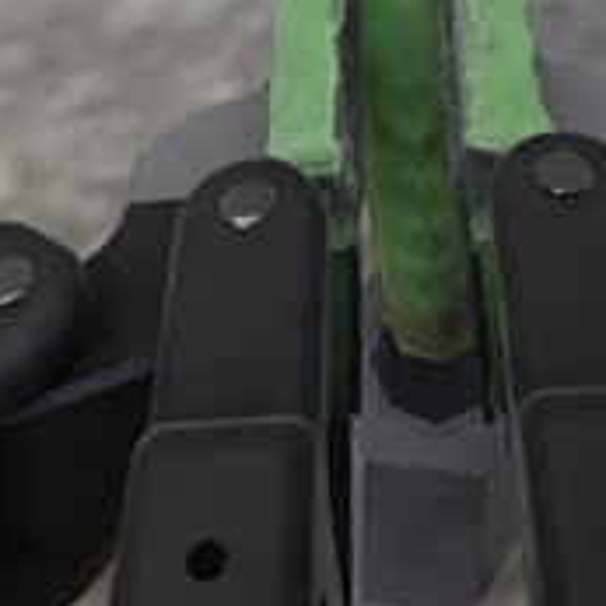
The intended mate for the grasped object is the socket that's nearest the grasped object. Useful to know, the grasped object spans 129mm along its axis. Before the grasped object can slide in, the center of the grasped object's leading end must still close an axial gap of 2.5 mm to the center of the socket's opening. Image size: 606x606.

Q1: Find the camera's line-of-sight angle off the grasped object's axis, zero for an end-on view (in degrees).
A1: 40
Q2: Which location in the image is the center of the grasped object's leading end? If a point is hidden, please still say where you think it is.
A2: (435, 321)
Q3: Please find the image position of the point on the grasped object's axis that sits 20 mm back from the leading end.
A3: (422, 198)
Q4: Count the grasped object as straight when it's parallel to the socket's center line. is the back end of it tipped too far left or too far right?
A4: left
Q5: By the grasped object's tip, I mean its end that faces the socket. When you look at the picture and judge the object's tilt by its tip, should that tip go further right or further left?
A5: The tip should go further left.
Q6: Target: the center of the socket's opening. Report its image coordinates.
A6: (432, 359)
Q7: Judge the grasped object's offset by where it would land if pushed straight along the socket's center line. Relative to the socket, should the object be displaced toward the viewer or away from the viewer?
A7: Toward the viewer
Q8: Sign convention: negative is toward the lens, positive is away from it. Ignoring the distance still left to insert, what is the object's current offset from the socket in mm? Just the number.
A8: 3.2
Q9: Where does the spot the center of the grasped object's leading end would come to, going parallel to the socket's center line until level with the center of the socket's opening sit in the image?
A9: (434, 332)
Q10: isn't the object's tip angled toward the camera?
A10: yes
